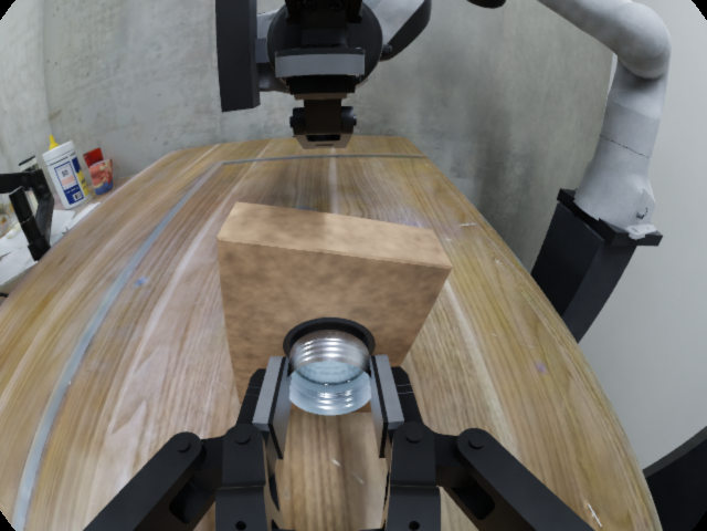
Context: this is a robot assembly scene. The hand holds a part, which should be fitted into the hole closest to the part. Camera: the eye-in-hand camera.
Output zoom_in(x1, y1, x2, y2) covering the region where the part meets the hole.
zoom_in(250, 280, 390, 420)
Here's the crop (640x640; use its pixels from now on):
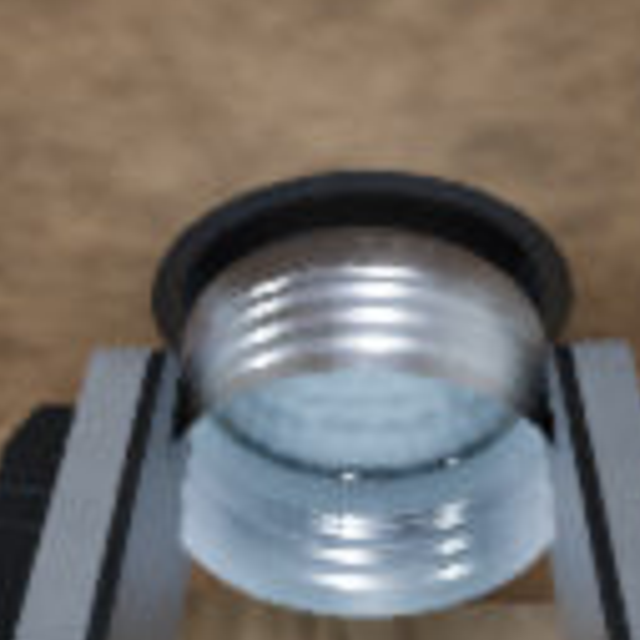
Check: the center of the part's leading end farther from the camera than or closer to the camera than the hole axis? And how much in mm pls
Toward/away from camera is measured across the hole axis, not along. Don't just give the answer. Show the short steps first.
Leading end at [364, 359], hole at [362, 313]
Gap along the axis ≈ 5.5 mm
Pushed straight in, it lands at [362, 314]
Its miss has a component of 0.4 px farther from the camera
Scale that way ≈ 6.0 px/mm
Offset = 0.4 / 6.0 = 0.1 mm
So: farther, 0.1 mm
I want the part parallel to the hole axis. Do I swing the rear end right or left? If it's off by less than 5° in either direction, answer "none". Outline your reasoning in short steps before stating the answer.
Leading end at [364, 359]
10 mm back along its center line: [364, 435]
If it were straight, that would be at [367, 445]
The difference has a component of 2.8 px left
At about 10.92 px/mm, that's 2.8 / 10.92 = 0.3 mm
Its rear end leans asin(0.3 / 10) = 2° that way, so its leading end points right
So: none
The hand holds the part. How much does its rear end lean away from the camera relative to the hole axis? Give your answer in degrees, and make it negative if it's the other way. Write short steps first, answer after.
Leading end at [364, 359]
10 mm back along its center line: [364, 435]
If it were straight, that would be at [367, 445]
The difference has a component of 9.1 px closer to the camera
At about 5.61 px/mm, that's 9.1 / 5.61 = 1.6 mm
Its rear end leans asin(1.6 / 10) = 9° that way, so its leading end points farther from the camera
So: -9
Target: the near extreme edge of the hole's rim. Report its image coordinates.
[358, 191]
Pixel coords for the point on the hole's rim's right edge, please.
[545, 306]
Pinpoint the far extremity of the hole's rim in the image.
[366, 412]
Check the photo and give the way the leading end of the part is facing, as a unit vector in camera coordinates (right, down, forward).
[-0.06, -0.46, 0.88]
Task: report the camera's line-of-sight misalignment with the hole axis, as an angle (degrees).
53°
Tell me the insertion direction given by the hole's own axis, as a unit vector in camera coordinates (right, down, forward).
[-0.08, -0.60, 0.80]
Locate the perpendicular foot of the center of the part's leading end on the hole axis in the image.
[364, 358]
